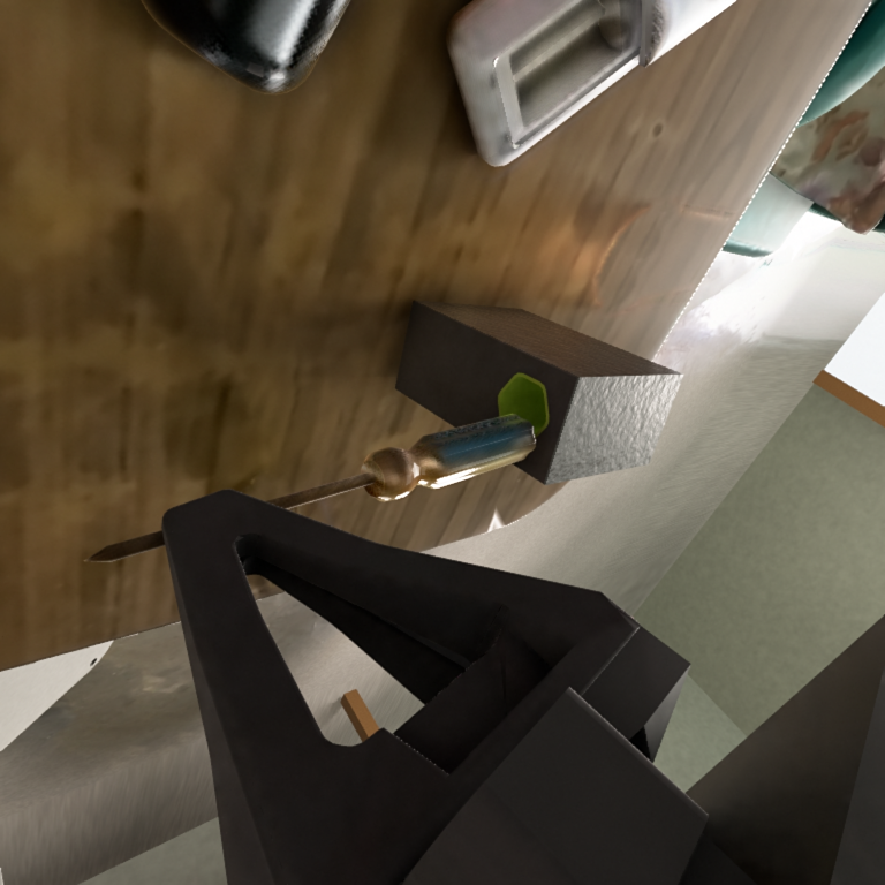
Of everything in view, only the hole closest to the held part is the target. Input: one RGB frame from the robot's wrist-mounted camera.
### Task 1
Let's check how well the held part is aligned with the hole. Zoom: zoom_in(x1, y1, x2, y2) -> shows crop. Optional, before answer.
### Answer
zoom_in(360, 310, 610, 560)
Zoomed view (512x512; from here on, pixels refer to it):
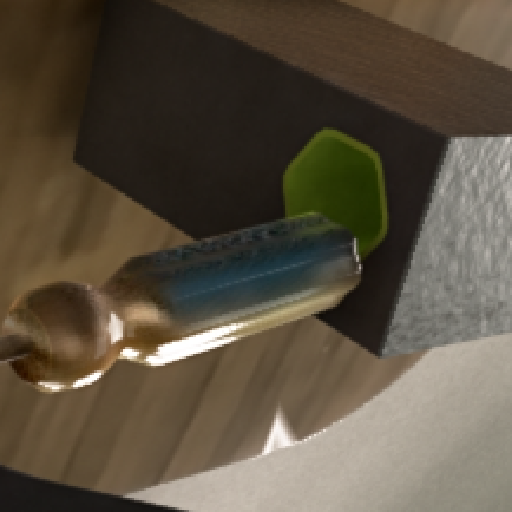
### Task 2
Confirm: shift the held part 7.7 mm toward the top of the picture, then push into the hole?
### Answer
Not yet. Tilt the held part's back end 6° toward the top of the picture, pivoting on its leading end. Then make that move, and push it straight in.
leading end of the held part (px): (336, 255)
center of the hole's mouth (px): (333, 202)
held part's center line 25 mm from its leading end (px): (214, 291)
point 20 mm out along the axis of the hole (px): (234, 210)
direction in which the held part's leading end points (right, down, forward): [0.72, -0.19, 0.67]
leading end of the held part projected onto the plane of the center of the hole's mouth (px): (345, 254)
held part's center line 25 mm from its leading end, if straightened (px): (208, 270)
